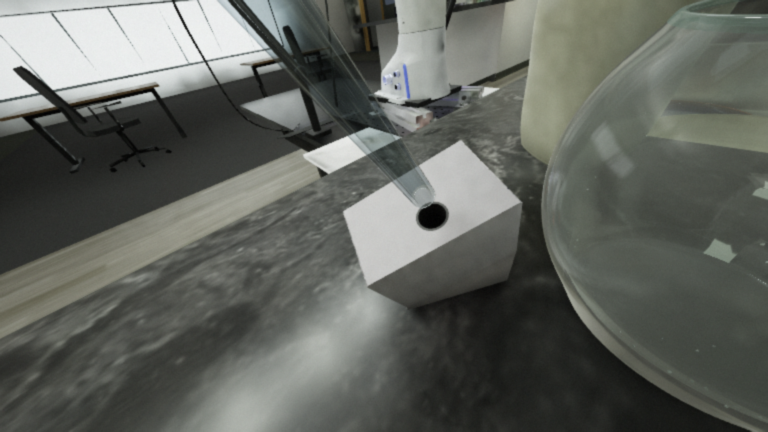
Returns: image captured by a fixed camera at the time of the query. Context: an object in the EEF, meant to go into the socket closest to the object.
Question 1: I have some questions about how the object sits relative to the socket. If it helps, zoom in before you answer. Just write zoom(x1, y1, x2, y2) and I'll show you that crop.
zoom(330, 130, 480, 280)
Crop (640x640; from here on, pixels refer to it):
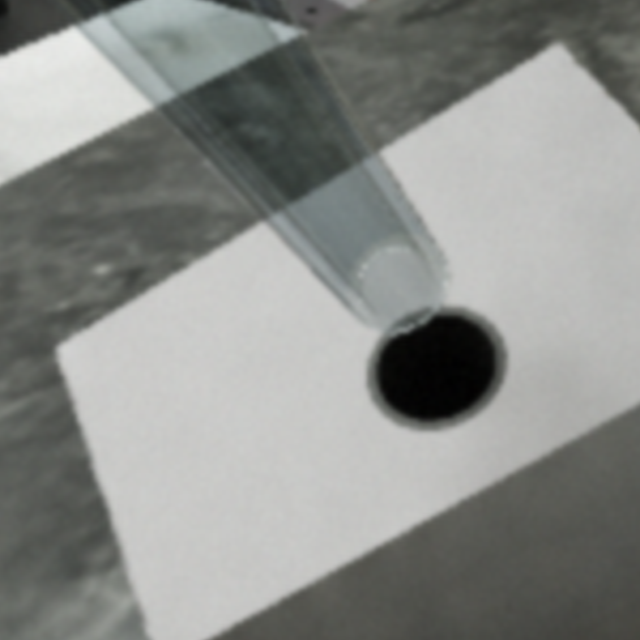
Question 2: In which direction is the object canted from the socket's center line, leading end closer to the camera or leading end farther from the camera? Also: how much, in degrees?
Farther, 11°
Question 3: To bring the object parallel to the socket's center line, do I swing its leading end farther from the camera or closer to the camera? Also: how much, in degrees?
Closer, 11°
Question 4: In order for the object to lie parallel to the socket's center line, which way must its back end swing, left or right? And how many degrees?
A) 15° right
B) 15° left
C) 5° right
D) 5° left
C
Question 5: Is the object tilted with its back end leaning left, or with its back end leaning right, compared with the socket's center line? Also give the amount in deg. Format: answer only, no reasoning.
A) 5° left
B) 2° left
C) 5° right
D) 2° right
A
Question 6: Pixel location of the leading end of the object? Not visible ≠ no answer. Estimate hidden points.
(398, 284)
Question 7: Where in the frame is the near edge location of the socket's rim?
(459, 414)
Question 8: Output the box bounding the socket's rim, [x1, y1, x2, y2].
[376, 314, 496, 420]
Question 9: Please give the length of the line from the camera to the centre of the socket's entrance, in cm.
8.4 cm
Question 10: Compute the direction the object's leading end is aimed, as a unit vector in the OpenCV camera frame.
[0.42, 0.28, 0.87]
